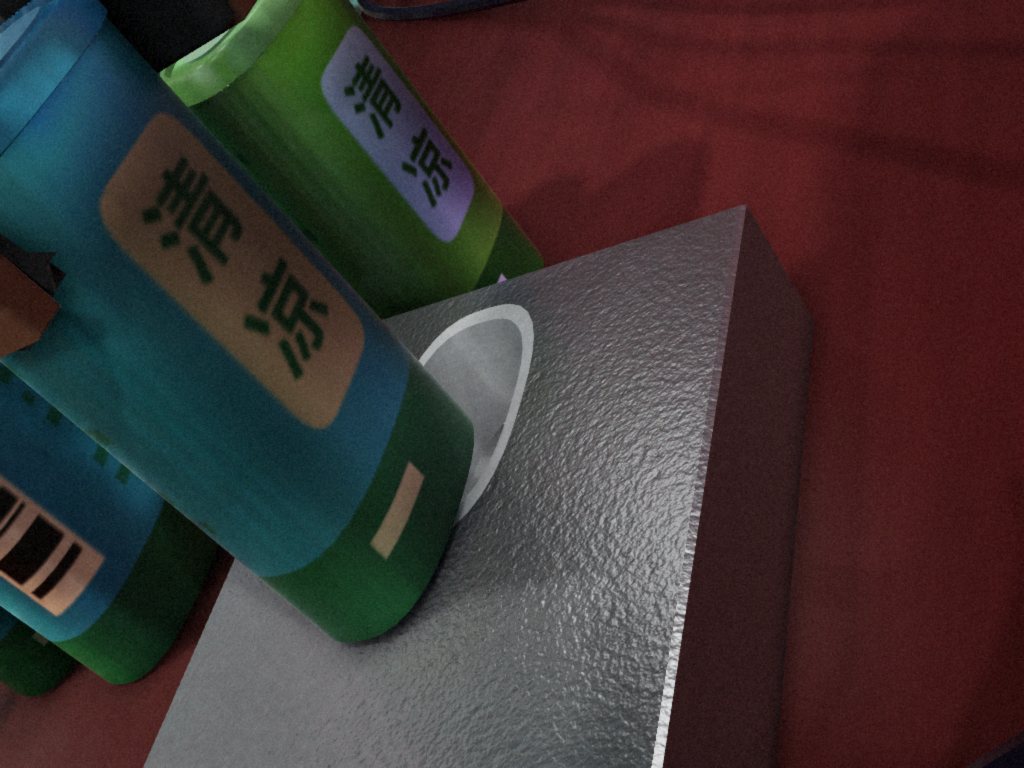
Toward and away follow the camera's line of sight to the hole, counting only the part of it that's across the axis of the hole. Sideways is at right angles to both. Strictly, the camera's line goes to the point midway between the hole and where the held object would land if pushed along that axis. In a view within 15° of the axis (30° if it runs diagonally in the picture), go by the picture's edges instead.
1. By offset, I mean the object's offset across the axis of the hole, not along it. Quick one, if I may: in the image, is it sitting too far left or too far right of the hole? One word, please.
left

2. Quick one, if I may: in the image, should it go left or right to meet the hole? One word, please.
right

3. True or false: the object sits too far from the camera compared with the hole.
False

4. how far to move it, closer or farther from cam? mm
farther, 12.5 mm
